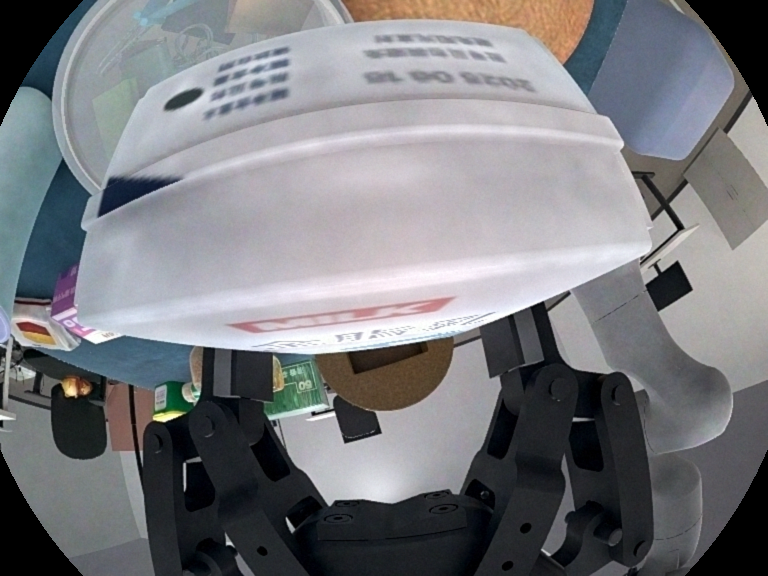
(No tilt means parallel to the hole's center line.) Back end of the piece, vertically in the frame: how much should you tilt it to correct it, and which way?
12°, up

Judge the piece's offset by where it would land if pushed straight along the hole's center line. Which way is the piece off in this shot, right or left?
It's off to the left.

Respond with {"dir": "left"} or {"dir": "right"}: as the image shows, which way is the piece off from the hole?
{"dir": "left"}

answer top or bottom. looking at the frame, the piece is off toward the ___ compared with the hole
bottom

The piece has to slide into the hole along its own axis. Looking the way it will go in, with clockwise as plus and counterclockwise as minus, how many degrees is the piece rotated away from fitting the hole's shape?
+11°

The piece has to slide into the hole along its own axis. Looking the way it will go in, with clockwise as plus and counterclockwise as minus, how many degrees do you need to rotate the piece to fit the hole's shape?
-11°
